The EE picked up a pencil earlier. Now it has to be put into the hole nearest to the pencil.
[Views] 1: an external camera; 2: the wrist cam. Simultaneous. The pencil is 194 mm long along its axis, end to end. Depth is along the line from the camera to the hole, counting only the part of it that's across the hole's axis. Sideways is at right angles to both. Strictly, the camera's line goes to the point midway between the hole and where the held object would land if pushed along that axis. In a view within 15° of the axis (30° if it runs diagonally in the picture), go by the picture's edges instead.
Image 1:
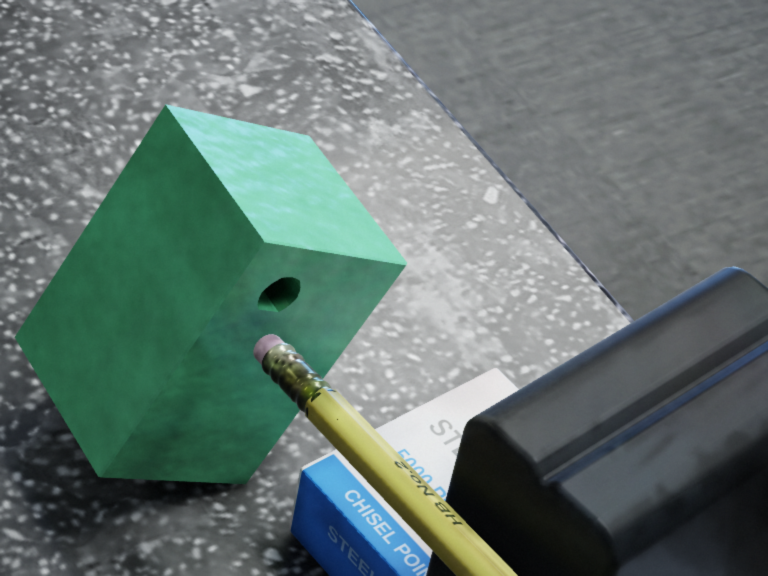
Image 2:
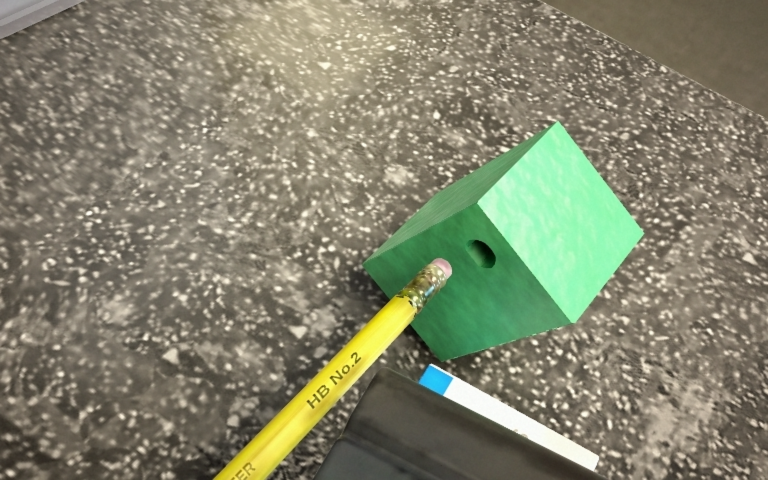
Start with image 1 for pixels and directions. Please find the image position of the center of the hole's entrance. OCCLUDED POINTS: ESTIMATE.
(279,295)
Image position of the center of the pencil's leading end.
(265,345)
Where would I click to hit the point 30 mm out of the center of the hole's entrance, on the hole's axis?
(354,401)
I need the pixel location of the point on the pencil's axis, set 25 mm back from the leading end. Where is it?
(335,418)
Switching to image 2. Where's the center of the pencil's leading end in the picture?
(443,266)
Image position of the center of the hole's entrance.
(480,253)
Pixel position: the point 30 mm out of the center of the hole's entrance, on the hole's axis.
(415,323)
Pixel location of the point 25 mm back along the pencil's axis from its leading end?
(394,317)
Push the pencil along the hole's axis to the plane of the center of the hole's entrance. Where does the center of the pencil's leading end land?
(457,251)
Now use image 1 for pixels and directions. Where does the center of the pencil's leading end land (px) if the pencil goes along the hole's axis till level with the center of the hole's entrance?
(247,320)
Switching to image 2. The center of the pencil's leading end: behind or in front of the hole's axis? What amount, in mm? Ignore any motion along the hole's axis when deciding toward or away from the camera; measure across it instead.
Behind, 6 mm
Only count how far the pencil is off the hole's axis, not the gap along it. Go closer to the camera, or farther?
Closer.
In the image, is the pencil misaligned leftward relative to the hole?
Yes
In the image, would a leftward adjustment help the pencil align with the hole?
No
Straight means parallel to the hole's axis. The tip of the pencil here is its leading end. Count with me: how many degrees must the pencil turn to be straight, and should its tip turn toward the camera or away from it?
10 degrees, toward the camera.
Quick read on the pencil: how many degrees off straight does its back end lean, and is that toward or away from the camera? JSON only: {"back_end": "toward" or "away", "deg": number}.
{"back_end": "toward", "deg": 10}
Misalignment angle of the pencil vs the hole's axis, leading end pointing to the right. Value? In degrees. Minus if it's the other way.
0
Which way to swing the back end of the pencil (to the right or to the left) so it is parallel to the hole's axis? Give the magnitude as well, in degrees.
0 deg
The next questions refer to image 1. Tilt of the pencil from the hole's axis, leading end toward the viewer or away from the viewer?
Away
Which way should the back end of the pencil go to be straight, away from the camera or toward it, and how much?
Away from the camera, 7 degrees.
